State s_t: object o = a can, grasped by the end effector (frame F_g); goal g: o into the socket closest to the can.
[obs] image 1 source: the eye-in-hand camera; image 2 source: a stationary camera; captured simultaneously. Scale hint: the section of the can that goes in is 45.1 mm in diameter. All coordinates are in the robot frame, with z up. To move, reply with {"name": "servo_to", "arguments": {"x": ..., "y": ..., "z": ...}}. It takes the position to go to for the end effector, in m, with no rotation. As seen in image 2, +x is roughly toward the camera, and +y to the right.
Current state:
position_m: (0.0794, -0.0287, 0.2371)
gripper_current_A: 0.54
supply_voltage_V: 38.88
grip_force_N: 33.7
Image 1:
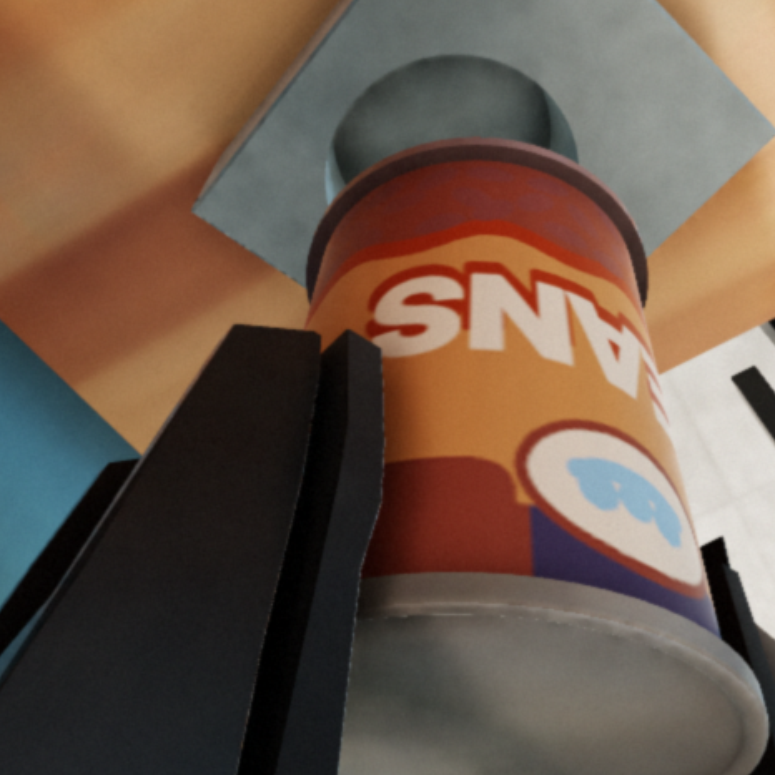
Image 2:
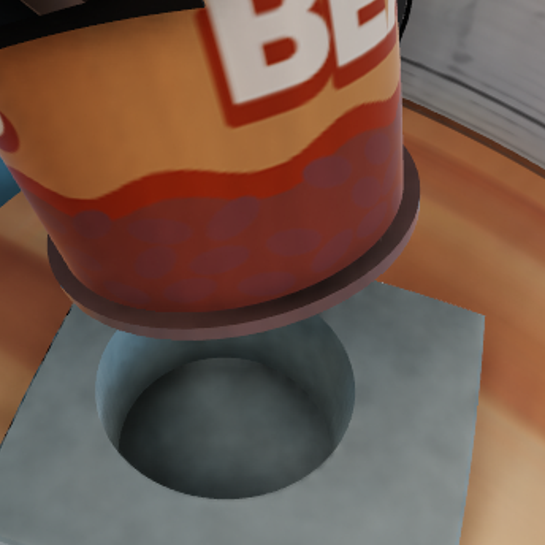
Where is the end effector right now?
(0.0794, -0.0287, 0.2371)

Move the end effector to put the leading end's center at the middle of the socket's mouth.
{"name": "servo_to", "arguments": {"x": 0.0799, "y": -0.0289, "z": 0.1969}}

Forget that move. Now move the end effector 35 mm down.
{"name": "servo_to", "arguments": {"x": 0.0794, "y": -0.0287, "z": 0.2021}}
